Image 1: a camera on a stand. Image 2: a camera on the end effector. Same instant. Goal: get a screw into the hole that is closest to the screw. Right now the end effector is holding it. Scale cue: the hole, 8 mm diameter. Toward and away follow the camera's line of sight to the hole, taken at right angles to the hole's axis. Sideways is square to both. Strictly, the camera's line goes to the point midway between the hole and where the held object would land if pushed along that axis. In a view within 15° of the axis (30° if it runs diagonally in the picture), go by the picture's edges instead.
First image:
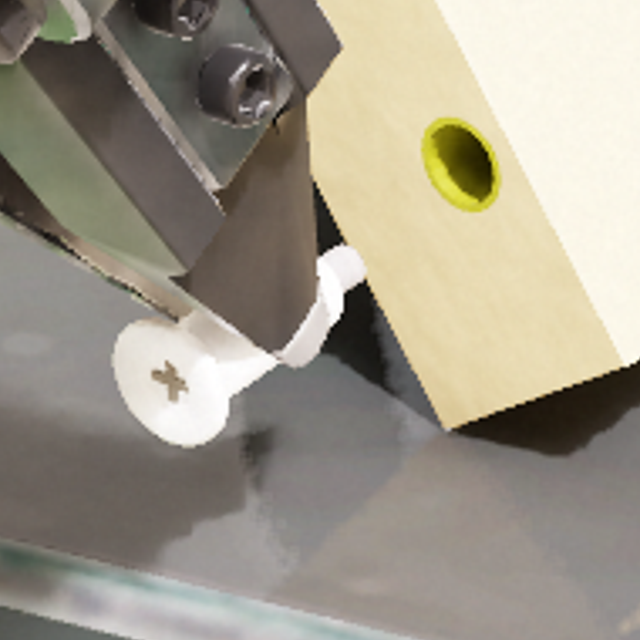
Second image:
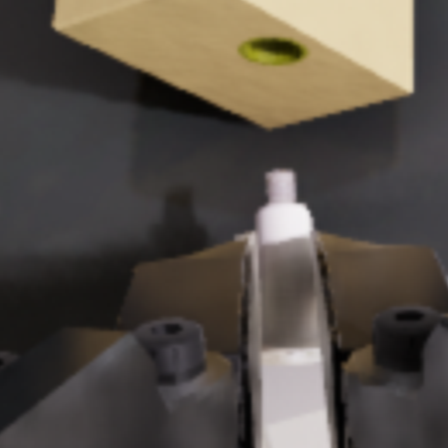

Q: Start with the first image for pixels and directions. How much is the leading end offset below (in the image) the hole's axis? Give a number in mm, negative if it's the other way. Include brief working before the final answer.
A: Leading end at (350, 262), hole at (460, 164)
Gap along the axis ≈ 16.3 mm
Pushed straight in, it lands at (473, 193)
Its miss has a component of 31.1 px toward the bottom of the picture
Scale that way ≈ 10.73 px/mm
Offset = 31.1 / 10.73 = 2.9 mm
Final answer: 2.9
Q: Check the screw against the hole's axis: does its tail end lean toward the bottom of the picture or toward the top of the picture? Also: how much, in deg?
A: 3 deg down
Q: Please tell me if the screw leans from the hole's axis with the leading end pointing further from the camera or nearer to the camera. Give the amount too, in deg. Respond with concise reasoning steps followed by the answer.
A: Leading end at (350, 262)
20 mm back along its center line: (193, 366)
If it were straight, that would be at (176, 359)
The difference has a component of 10.6 px nearer to the camera
At about 7.3 px/mm, that's 10.6 / 7.3 = 1.5 mm
Its tail end leans asin(1.5 / 20) = 4° that way, so its leading end points further from the camera
Final answer: 4 deg further
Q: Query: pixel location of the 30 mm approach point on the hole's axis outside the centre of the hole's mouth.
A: (219, 295)
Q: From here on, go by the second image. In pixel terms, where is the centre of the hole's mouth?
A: (273, 51)
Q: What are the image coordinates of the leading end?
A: (280, 172)
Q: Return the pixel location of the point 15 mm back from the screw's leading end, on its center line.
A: (286, 287)
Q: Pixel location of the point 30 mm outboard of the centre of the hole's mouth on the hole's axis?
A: (263, 272)
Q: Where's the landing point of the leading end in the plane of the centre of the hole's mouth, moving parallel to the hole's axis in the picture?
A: (284, 58)
